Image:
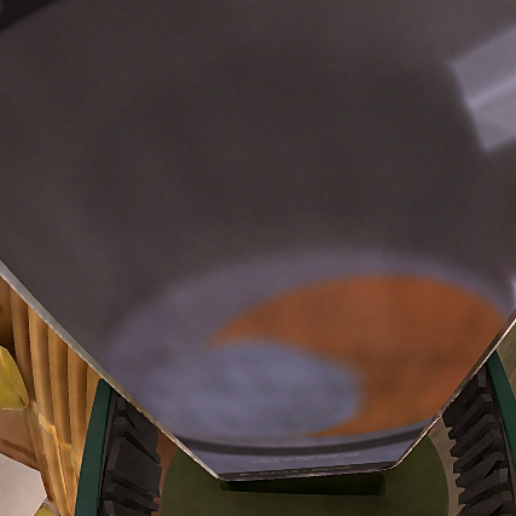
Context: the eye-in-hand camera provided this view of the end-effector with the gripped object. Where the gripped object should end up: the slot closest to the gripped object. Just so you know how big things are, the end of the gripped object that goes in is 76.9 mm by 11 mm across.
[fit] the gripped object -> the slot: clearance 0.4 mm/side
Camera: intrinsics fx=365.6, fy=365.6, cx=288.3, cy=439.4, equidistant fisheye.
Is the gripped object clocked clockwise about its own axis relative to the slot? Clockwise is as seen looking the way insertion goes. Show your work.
Across its leading end, its midline runs from (229, 470) to (382, 459)
Matched to the slot, that would run from (230, 461) to (383, 468)
So it's rolled about 7° counterclockwise
Final answer: no
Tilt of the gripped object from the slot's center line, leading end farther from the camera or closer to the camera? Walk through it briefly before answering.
If it were straight, the gripped object would be seen about 31° from end-on
It's seen about 14° from end-on
Its back end leans 31 - 14 = 17° closer to the camera, so its leading end points farther from the camera
Final answer: farther
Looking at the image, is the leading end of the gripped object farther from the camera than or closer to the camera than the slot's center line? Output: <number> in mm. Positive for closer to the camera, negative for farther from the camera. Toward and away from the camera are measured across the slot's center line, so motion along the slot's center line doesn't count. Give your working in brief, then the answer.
Leading end at (306, 465), slot at (302, 482)
Gap along the axis ≈ 15.5 mm
Pushed straight in, it lands at (307, 482)
Its miss has a component of 0.5 px closer to the camera
Scale that way ≈ 1.89 px/mm
Offset = 0.5 / 1.89 = 0.3 mm
Final answer: 0.3
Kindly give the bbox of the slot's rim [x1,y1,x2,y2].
[219, 469, 386, 495]
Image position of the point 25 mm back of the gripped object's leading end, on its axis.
(305, 448)
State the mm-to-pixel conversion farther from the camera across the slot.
1.9
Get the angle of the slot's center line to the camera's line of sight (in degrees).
29
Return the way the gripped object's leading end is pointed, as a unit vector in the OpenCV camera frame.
[0.06, 0.31, 0.95]
